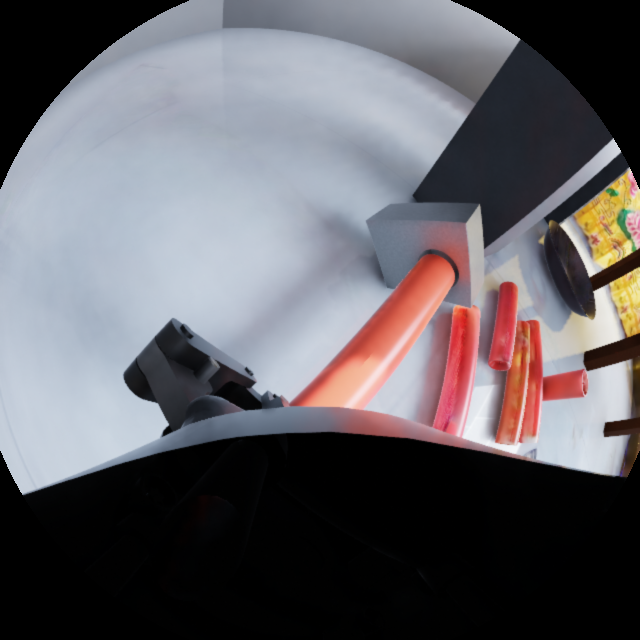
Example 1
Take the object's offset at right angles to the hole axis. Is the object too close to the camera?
No.
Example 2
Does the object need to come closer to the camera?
Yes.
